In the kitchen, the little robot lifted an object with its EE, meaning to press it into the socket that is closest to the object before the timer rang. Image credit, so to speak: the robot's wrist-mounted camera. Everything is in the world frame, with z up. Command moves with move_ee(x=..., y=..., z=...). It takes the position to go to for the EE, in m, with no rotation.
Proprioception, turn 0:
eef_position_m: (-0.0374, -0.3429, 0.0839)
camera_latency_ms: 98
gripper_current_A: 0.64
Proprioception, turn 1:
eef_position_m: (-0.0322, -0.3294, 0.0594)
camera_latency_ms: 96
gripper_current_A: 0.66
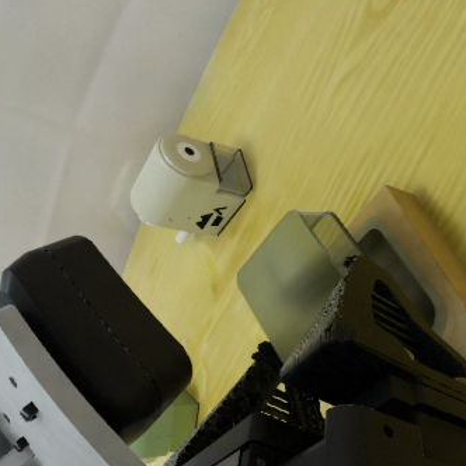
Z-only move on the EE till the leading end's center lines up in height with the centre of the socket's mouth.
move_ee(x=-0.0322, y=-0.3294, z=0.0340)

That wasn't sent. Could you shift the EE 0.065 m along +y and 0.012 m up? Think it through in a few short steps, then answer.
Now at (-0.0322, -0.3294, 0.0594)
Move by (0.0000, 0.0650, 0.0120)
x: -0.0322 + 0.0000 = -0.0322
y: -0.3294 + 0.0650 = -0.2644
z: 0.0594 + 0.0120 = 0.0714
So: move_ee(x=-0.0322, y=-0.2644, z=0.0714)

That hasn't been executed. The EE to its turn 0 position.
move_ee(x=-0.0374, y=-0.3429, z=0.0839)
